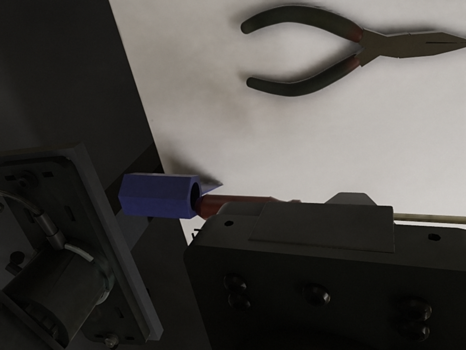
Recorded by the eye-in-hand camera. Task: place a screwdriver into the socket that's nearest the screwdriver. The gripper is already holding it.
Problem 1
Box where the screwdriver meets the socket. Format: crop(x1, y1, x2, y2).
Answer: crop(150, 160, 250, 260)
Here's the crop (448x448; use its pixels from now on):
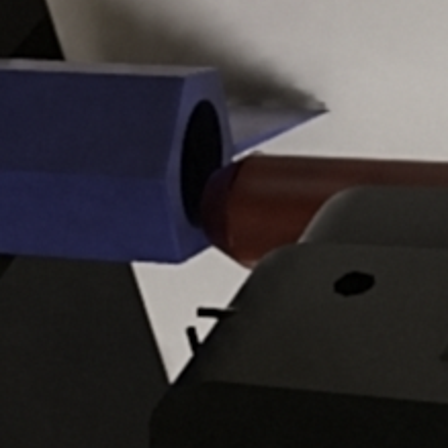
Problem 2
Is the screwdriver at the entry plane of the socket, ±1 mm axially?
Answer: yes
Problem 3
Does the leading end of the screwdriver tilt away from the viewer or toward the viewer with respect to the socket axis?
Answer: away
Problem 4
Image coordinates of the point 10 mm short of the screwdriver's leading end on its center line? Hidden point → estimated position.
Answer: (283, 211)
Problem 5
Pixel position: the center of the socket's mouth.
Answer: (202, 163)
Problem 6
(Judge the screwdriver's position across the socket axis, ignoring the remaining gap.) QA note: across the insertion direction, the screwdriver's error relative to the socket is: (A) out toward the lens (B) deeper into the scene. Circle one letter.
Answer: B
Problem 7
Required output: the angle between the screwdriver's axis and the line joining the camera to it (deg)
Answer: 60.9°
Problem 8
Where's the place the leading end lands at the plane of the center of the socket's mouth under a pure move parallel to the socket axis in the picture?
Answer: (205, 207)
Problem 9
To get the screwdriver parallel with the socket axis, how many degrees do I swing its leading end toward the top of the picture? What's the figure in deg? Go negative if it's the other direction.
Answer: 0.6
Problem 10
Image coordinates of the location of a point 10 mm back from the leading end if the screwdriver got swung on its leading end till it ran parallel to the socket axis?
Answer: (289, 212)
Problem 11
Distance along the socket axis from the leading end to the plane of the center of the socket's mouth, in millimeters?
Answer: 1 mm
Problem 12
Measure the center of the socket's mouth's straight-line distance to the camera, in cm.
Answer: 19.9 cm
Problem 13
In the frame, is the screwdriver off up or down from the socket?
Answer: down
